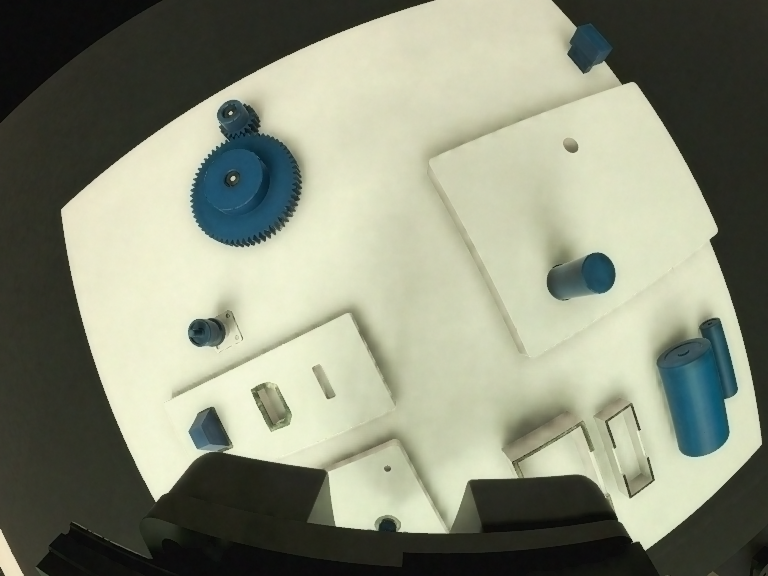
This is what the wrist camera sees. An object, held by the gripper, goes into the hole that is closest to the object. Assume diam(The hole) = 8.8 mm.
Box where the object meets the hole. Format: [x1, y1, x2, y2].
[340, 470, 440, 570]
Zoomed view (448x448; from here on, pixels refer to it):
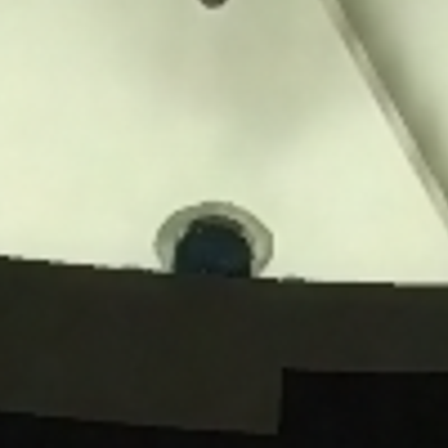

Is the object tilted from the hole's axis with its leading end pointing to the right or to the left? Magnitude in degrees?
Can't tell exactly from this view: probably between 4° left and 26° right. I'd look again from closer, or from another side.
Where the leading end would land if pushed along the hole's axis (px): (217, 191)

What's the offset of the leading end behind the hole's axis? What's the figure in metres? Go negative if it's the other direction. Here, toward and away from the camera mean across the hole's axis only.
-0.0076

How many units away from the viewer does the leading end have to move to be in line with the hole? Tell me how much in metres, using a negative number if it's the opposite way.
+0.0076
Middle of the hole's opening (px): (215, 247)
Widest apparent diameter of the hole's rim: 80 px
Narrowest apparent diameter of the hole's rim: 64 px

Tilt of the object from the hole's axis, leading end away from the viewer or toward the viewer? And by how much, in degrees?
Can't tell exactly from this view: somewhere between 3° toward and 27° away. I'd look again from closer, or from another side.
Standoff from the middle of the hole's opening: 0.0143 m
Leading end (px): (212, 255)
